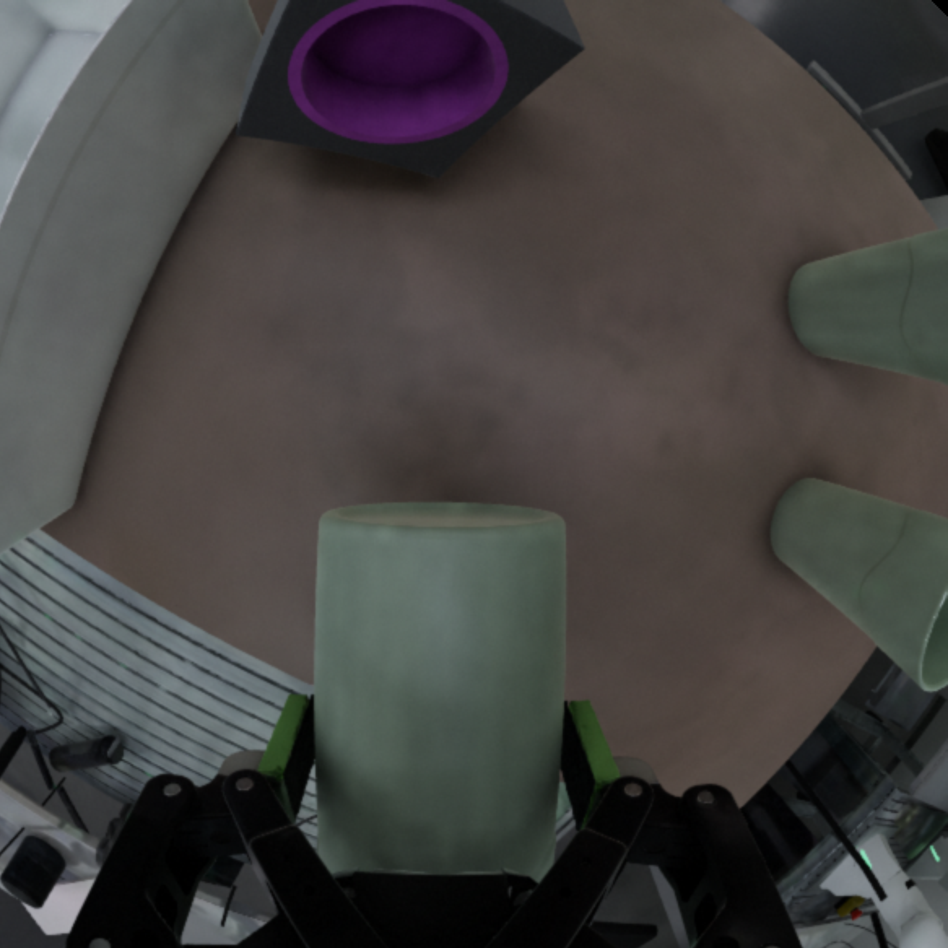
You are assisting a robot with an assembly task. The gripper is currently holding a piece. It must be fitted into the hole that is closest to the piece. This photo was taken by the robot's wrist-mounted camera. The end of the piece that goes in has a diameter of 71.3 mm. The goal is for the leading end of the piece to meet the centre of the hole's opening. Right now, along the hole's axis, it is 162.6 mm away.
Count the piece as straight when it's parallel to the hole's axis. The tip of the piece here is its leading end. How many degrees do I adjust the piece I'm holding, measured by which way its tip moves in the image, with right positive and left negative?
-4°
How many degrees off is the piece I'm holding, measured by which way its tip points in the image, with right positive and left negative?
4°
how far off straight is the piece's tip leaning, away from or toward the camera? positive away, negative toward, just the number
-7°
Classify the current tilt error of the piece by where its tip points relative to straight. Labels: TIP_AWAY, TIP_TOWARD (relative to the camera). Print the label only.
TIP_TOWARD
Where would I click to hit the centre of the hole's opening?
[398, 77]
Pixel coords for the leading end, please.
[442, 510]
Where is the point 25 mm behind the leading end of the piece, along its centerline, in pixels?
[441, 599]
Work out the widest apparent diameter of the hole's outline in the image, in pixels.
194
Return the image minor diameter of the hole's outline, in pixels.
131
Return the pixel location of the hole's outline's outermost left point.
[303, 89]
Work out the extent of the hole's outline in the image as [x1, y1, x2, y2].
[301, 4, 494, 136]
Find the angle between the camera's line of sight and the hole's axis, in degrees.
40
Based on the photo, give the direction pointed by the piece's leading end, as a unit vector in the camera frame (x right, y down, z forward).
[0.01, -0.99, -0.13]
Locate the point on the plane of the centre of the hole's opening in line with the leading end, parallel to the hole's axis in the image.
[411, 77]
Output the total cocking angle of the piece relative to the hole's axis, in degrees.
8
